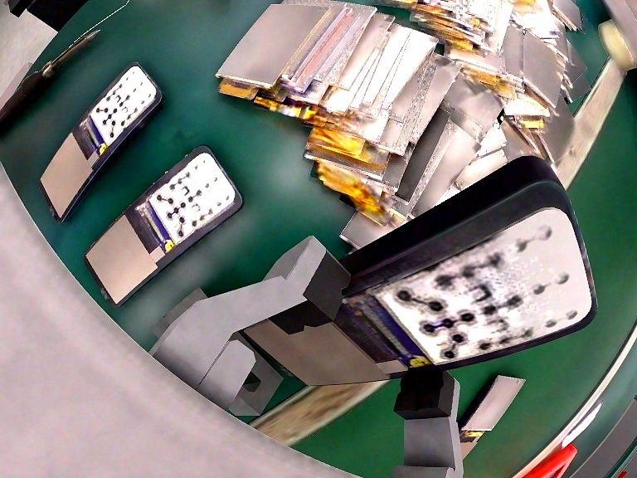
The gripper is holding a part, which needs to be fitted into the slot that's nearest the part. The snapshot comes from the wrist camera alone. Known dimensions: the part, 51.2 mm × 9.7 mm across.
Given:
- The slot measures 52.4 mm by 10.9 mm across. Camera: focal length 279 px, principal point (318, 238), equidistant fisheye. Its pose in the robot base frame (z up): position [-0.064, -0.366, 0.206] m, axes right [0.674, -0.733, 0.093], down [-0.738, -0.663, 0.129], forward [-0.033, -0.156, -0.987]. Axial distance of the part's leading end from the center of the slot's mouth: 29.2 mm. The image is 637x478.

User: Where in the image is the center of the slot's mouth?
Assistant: (225, 356)
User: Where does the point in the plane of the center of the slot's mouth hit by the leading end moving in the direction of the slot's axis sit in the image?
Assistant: (243, 361)
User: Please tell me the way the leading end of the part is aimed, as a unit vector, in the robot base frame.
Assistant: [-0.75, 0.08, -0.66]
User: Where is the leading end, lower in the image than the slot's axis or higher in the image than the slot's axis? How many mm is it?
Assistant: Lower, 6.0 mm
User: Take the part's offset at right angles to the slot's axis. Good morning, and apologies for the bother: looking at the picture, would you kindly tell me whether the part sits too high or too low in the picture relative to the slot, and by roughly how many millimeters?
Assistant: Too low, by 6.0 mm
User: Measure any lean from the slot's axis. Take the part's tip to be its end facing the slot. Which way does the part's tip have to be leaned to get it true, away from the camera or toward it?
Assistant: Toward
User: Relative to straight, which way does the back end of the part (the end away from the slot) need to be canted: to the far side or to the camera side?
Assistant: Far side
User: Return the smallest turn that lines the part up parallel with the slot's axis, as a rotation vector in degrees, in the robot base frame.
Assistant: [1, 8, 0]
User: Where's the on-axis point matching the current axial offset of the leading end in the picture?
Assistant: (251, 346)
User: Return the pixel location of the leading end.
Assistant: (272, 352)
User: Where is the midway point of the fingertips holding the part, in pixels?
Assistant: (385, 326)
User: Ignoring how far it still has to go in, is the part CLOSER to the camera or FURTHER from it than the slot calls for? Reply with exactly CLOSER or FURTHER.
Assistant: FURTHER
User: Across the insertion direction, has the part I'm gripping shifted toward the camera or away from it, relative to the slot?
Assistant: It has shifted away from the camera.
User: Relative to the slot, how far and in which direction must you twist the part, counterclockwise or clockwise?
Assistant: Twist it 5° clockwise.
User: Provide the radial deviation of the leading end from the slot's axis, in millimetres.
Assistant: 12.0 mm
